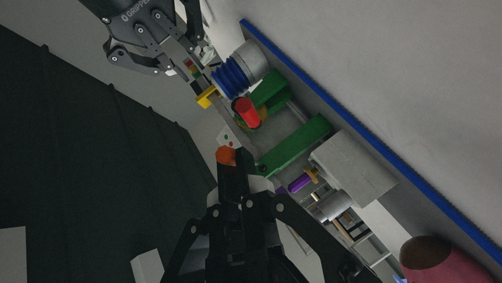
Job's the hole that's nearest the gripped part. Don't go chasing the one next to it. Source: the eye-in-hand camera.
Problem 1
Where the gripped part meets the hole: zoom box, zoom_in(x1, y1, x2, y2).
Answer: zoom_in(210, 110, 310, 210)
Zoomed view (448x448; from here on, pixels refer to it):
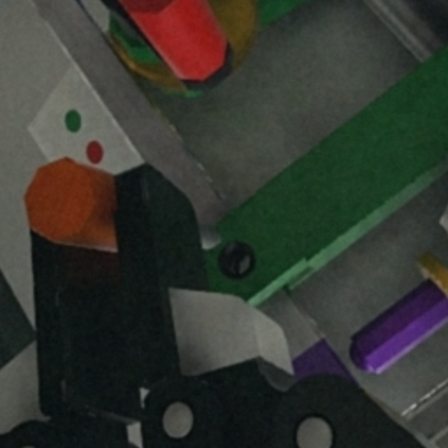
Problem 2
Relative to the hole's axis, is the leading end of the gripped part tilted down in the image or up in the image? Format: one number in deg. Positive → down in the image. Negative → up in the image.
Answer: -2
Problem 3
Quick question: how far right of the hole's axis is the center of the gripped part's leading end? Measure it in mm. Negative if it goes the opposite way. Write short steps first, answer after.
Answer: Leading end at (215, 238), hole at (236, 260)
Gap along the axis ≈ 17.2 mm
Pushed straight in, it lands at (228, 246)
Its miss has a component of 8.2 px left
Scale that way ≈ 3.6 px/mm
Offset = 8.2 / 3.6 = 2.3 mm
Answer: -2.3
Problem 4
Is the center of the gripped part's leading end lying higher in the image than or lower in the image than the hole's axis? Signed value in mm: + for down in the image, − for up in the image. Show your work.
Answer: Leading end at (215, 238), hole at (236, 260)
Gap along the axis ≈ 17.2 mm
Pushed straight in, it lands at (228, 246)
Its miss has a component of 13.8 px up in the image
Scale that way ≈ 3.69 px/mm
Offset = 13.8 / 3.69 = 3.7 mm
Answer: -3.7
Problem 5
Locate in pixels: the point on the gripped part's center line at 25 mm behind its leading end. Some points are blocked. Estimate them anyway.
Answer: (177, 229)
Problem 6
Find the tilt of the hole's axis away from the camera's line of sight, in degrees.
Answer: 11
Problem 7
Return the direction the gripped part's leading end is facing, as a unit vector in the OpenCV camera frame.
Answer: [0.38, 0.20, 0.90]
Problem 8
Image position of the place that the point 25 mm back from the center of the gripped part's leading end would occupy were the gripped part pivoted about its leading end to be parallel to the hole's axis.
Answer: (193, 224)
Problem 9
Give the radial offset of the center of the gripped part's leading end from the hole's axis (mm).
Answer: 4.4
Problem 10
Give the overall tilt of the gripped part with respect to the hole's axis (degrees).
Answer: 9
